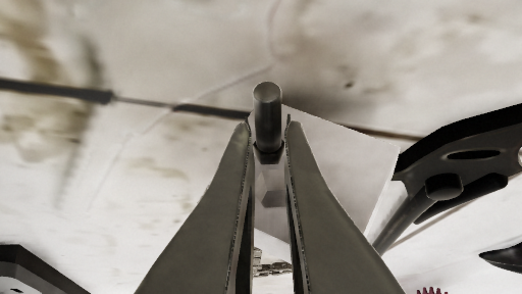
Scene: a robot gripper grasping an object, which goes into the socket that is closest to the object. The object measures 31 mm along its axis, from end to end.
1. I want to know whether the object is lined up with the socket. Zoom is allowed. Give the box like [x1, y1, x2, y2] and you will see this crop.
[210, 40, 390, 220]
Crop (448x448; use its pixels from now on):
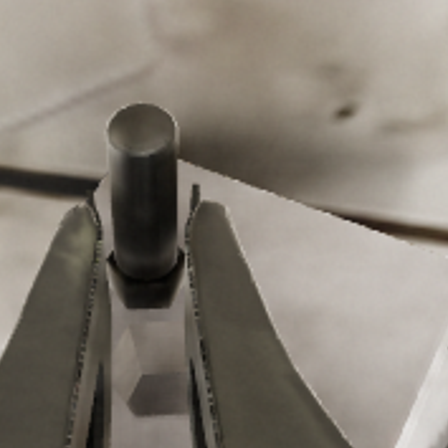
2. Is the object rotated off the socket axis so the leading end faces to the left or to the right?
left
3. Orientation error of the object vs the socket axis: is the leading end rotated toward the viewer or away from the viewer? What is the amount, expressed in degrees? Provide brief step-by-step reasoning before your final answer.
Leading end at (147,283)
30 mm back along its center line: (141,134)
If it were straight, that would be at (120,161)
The difference has a component of 22.6 px away from the viewer
At about 7.11 px/mm, that's 22.6 / 7.11 = 3.2 mm
Its back end leans asin(3.2 / 30) = 6° that way, so its leading end points toward the viewer
Answer: toward, 6°
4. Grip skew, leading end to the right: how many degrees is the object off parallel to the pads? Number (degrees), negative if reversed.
-1
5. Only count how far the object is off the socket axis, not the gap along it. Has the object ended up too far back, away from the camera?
Yes
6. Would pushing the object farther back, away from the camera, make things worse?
Yes
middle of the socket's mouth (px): (162,367)
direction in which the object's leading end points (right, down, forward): [0.04, 0.59, 0.81]
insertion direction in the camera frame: [0.12, 0.48, 0.87]
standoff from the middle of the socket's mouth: 14.9 mm
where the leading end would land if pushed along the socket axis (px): (157,330)
